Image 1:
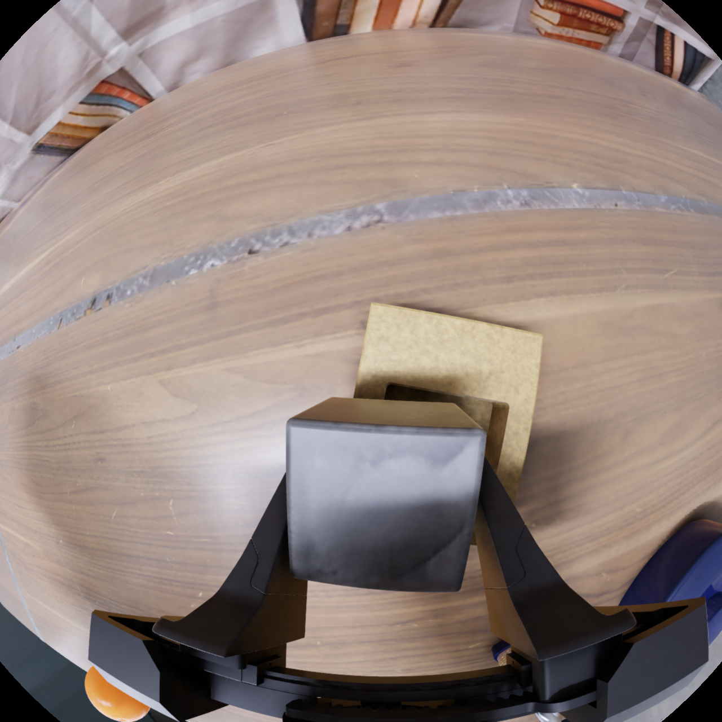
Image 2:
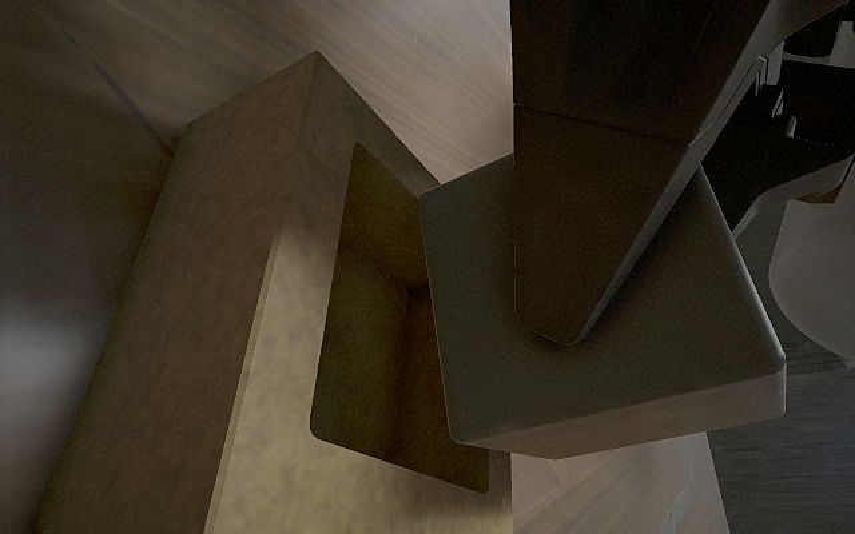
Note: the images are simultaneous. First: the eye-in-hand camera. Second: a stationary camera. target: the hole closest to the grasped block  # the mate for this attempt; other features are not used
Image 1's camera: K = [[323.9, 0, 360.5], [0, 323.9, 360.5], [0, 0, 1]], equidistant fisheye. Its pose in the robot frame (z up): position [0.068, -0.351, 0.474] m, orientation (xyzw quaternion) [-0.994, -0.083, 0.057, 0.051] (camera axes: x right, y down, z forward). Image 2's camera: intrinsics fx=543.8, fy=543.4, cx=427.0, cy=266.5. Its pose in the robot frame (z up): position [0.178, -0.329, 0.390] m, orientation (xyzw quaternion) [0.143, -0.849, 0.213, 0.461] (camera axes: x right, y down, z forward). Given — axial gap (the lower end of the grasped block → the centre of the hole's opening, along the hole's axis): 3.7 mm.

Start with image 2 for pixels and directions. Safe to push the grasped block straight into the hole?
No. Tilt the grasped block's back end 6.0 deg down in the image and 3.5 deg toward the camera, pivoting on its leading end. Roll it 7.6 deg clockwise, as seen from its back end. Move the grasped block 4.8 mm up in the image and 20.9 mm toward the camera. Then guide it straight in.
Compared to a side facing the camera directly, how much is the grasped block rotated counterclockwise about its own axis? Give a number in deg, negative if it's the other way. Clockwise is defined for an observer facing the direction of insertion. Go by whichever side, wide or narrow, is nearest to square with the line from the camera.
-20.6
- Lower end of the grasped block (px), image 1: (389,461)
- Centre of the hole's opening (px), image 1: (437,456)
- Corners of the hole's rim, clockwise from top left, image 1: (385,381), (510,403), (483,523), (361,505)
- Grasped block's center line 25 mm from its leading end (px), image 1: (385,482)
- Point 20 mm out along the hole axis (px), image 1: (444,466)
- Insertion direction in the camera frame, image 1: [0.10, 0.11, 0.99]
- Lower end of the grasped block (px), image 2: (487,336)
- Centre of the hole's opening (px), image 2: (425,326)
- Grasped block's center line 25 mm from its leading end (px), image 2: (590,304)
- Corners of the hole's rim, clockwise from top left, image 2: (355,137), (488,268), (488,495), (306,435)
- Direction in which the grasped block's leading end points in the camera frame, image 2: [-0.85, 0.33, 0.41]
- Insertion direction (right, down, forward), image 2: [-0.84, 0.23, 0.48]
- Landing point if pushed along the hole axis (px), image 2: (473,339)
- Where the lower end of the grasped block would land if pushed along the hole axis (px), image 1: (389,459)
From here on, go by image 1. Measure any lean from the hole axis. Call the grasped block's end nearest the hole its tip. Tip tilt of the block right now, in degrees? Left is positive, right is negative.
-1.7°
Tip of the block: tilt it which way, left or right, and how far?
1.7° to the left
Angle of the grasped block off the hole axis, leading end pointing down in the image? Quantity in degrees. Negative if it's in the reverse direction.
-6.7
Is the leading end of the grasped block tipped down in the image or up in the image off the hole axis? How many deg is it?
6.7 deg up
